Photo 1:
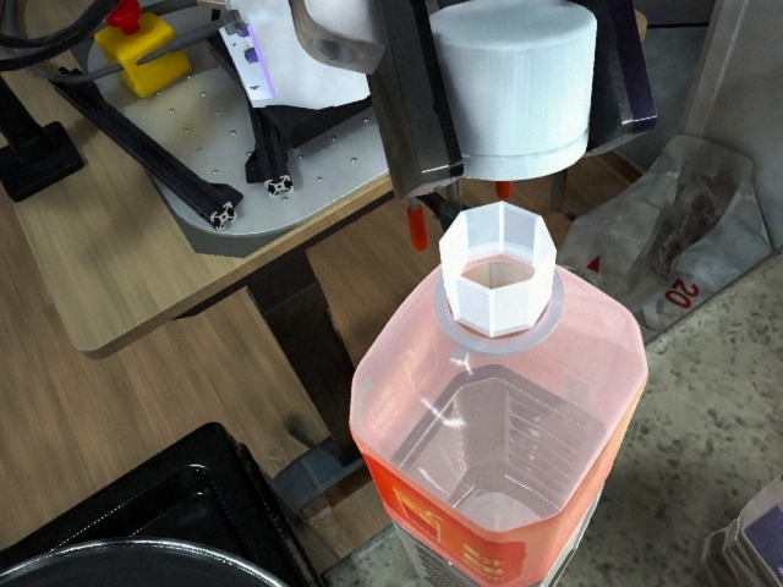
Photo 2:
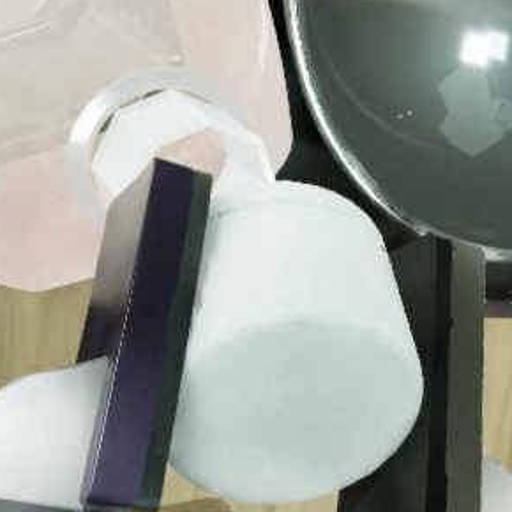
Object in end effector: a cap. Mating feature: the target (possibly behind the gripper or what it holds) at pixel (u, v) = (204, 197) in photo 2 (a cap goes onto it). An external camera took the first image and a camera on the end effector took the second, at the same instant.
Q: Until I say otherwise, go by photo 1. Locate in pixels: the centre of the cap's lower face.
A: x=502, y=143

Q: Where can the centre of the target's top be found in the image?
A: x=496, y=246

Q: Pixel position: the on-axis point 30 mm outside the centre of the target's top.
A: x=495, y=152

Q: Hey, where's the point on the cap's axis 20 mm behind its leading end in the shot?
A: x=505, y=36

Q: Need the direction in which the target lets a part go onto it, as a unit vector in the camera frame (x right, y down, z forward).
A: [0.13, 0.54, 0.83]

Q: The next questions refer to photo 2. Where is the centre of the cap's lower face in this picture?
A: x=267, y=280

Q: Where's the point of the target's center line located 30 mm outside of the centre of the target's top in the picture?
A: x=279, y=273

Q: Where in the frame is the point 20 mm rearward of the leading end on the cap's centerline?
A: x=288, y=395

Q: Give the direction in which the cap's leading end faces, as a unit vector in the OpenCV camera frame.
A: [-0.15, -0.46, 0.87]

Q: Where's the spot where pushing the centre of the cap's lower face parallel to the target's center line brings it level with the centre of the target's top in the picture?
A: x=192, y=200

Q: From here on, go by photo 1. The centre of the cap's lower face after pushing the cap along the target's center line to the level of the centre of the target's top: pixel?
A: x=501, y=240

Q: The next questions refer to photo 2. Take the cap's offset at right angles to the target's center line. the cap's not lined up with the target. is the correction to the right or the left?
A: to the right

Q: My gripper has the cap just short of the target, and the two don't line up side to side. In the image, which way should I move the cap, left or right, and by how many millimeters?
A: Right, 2.0 mm

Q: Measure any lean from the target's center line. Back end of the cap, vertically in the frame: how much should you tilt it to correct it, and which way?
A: 13°, up

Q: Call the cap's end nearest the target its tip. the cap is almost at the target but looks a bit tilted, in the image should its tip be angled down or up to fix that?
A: its tip should be angled down.

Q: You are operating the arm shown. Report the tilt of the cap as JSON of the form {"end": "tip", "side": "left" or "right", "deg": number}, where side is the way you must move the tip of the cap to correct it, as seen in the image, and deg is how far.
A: {"end": "tip", "side": "left", "deg": 15}

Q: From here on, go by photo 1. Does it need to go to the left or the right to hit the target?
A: left
